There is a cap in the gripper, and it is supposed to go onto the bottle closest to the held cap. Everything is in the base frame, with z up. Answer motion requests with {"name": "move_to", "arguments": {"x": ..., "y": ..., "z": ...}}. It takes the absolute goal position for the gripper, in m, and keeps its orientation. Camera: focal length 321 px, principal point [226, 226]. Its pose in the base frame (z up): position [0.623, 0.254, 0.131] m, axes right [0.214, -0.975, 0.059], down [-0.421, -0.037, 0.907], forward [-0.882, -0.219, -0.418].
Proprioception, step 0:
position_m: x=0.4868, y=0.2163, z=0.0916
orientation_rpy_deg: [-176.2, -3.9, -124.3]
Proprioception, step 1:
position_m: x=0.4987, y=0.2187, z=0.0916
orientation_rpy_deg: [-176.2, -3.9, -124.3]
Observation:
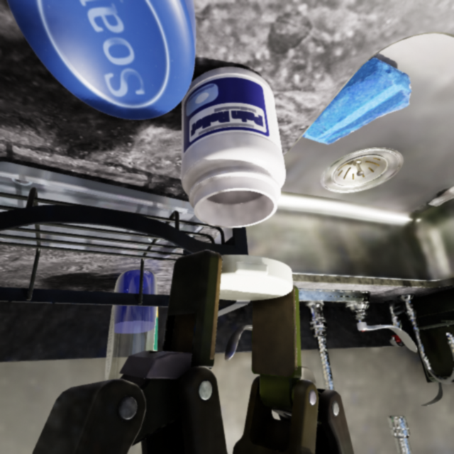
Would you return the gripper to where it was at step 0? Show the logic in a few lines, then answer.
Now at x=0.4987, y=0.2187, z=0.0916
Move by x=-0.0119, y=-0.0024, z=0.0000
x: 0.4987 - 0.0119 = 0.4868
y: 0.2187 - 0.0024 = 0.2163
z: 0.0916 + 0.0000 = 0.0916
So: {"name": "move_to", "arguments": {"x": 0.4868, "y": 0.2163, "z": 0.0916}}
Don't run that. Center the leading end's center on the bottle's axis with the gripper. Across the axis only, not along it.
{"name": "move_to", "arguments": {"x": 0.5014, "y": 0.2188, "z": 0.0916}}
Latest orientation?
[-176.2, -3.9, -124.3]
